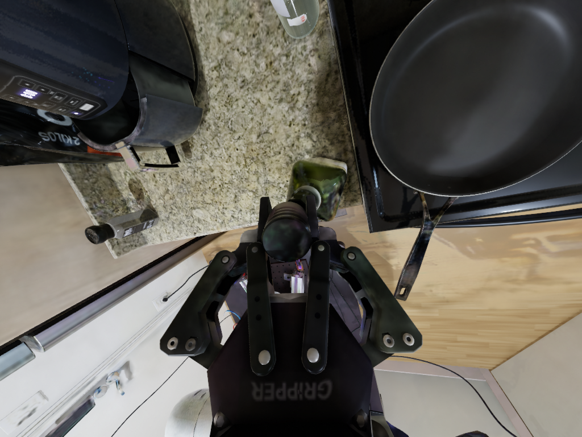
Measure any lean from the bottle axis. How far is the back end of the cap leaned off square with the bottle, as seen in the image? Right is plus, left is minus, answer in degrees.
15°
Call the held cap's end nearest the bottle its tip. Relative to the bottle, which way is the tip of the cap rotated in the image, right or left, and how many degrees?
Left, 15 degrees
